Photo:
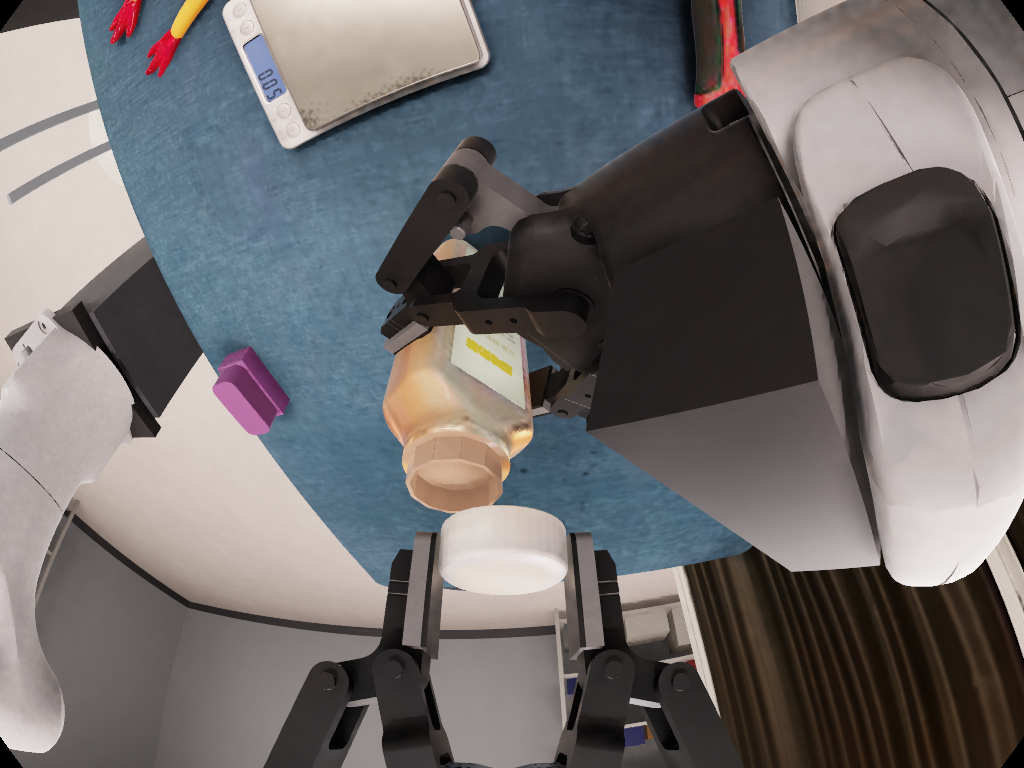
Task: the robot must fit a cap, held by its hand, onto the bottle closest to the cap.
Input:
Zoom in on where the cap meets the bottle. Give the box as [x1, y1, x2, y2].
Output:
[320, 360, 630, 670]
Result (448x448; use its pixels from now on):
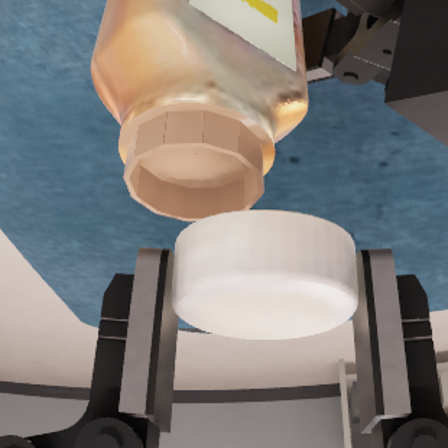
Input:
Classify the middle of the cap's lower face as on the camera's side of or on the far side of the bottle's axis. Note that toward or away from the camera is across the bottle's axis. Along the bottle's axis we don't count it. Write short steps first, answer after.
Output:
Leading end at (264, 251), bottle at (193, 186)
Gap along the axis ≈ 20.1 mm
Pushed straight on, it lands at (263, 179)
Its miss has a component of 9.7 px towards the camera
Scale that way ≈ 2.24 px/mm
Offset = 9.7 / 2.24 = 4.3 mm
Answer: camera's side
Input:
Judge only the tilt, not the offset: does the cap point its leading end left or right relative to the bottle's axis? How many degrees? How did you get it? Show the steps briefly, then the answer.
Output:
Leading end at (264, 251)
10 mm back along its center line: (264, 291)
If it were straight, that would be at (265, 290)
The difference has a component of 0.5 px left
At about 4.59 px/mm, that's 0.5 / 4.59 = 0.1 mm
Its tail end leans asin(0.1 / 10) = 1° that way, so its leading end points right
Answer: 1 degree right
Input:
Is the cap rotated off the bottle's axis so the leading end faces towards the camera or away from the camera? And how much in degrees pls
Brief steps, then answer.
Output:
If it were straight, the cap would be seen about 62° from end-on
It's seen about 65° from end-on
Its tail end leans 65 - 62 = 3° away from the camera, so its leading end points towards the camera
Answer: 3 degrees towards
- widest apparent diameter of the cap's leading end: 179 px
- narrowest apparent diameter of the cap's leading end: 77 px
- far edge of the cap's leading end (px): (259, 284)
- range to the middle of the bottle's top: 15.7 cm
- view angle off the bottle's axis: 56 degrees
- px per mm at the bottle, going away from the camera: 2.2
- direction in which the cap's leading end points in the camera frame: [-0.01, -0.70, 0.71]
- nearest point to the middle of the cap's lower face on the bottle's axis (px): (189, 257)
